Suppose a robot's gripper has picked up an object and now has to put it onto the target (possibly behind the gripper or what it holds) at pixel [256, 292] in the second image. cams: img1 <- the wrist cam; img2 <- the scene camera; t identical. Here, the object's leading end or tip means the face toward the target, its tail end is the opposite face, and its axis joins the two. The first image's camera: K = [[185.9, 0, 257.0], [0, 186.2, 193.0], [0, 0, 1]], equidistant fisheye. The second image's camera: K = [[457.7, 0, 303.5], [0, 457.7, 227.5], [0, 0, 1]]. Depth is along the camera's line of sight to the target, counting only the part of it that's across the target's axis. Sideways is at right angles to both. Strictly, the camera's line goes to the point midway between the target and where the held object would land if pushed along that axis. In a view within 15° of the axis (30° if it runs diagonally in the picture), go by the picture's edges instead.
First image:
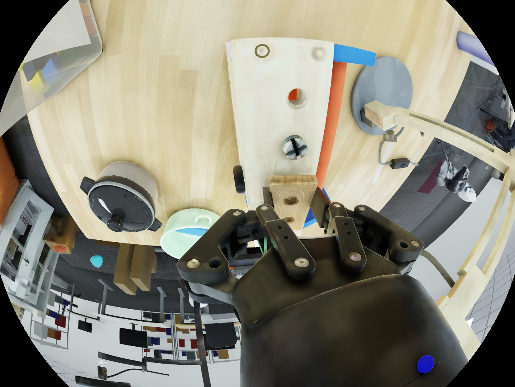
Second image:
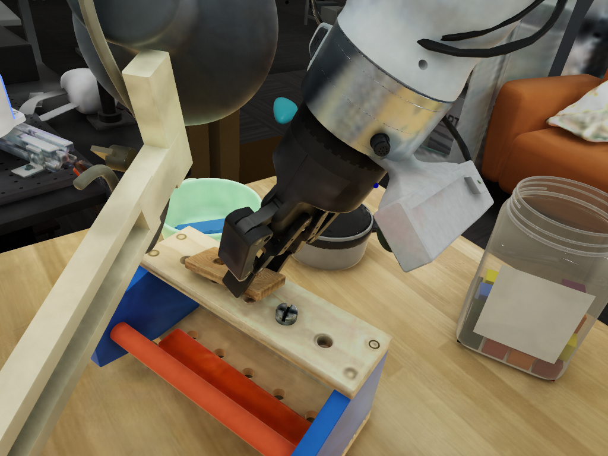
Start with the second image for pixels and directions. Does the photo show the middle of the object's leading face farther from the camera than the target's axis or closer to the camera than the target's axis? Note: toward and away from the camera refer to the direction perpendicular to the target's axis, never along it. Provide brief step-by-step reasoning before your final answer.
The second image: leading end at [234, 275], target at [256, 292]
The first image: leading end at [288, 204], target at [282, 181]
Let g be the gap along the axis, d the offset away from the second image's camera, and s the offset to the right in the second image
s ≈ -20.7 mm
In the second image it looks 14.9 mm out along the axis: 0.73 g + 0.68 d + 0.02 s = 14.9
In the first image it looks -3.4 mm across the axis (right is positive): -0.93 d - 0.36 s = -3.4
Solving: g = 10.1 mm, d = 11.7 mm
Answer: farther

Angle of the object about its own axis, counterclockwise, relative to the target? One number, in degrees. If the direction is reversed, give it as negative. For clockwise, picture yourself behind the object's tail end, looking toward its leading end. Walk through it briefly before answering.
Across its leading end, its midline runs from [199, 260] to [272, 292]
Matched to the target, that would run from [199, 260] to [272, 293]
So it's rolled about 0°
Answer: 0

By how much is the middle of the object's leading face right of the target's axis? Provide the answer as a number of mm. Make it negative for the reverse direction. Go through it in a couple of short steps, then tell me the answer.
Leading end at [234, 275], target at [256, 292]
Gap along the axis ≈ 10.0 mm
Pushed straight on, it lands at [234, 284]
Its miss has a component of 22.4 px left
Scale that way ≈ 1.08 px/mm
Offset = 22.4 / 1.08 = 20.7 mm
Answer: -20.7

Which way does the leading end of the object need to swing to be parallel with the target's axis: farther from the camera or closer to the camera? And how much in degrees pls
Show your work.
If it were straight, the object would be seen about 49° from end-on
It's seen about 61° from end-on
Its tail end leans 61 - 49 = 12° farther from the camera, so its leading end points closer to the camera
Answer: 12° farther
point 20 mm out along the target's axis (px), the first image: [288, 196]
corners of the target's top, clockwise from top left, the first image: [229, 39], [335, 41], [300, 238], [254, 247]
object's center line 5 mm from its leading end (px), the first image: [288, 208]
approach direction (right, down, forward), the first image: [-0.18, -0.71, 0.68]
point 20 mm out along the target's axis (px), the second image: [257, 276]
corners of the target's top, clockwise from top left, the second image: [135, 255], [189, 224], [394, 335], [354, 391]
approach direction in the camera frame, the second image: [-0.09, 0.82, 0.57]
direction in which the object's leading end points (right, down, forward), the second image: [-0.09, 0.92, 0.38]
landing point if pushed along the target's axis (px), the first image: [285, 196]

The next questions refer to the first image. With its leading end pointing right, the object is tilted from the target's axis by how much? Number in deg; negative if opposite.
12

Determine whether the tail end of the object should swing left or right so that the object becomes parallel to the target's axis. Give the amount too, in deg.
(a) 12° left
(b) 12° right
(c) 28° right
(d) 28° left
b
